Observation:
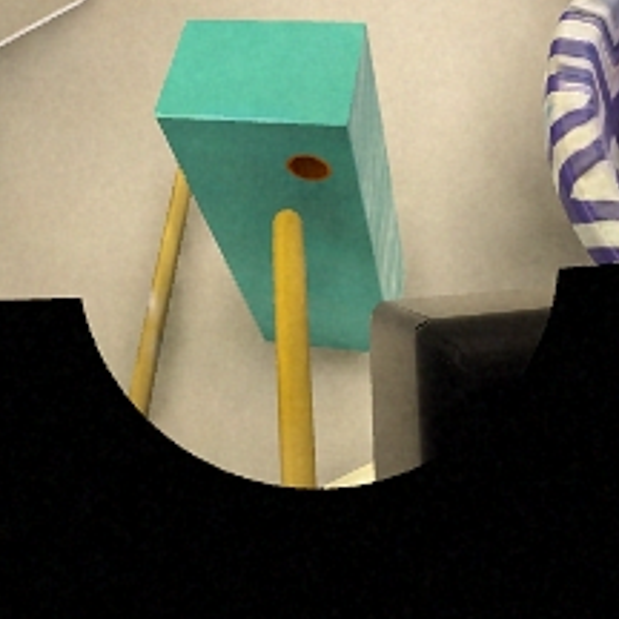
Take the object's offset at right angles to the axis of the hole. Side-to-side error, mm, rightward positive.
-2 mm

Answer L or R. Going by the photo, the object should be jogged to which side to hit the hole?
R

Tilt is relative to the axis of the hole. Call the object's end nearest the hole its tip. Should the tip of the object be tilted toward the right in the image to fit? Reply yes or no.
yes

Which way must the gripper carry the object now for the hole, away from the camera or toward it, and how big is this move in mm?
Toward the camera, 5 mm.
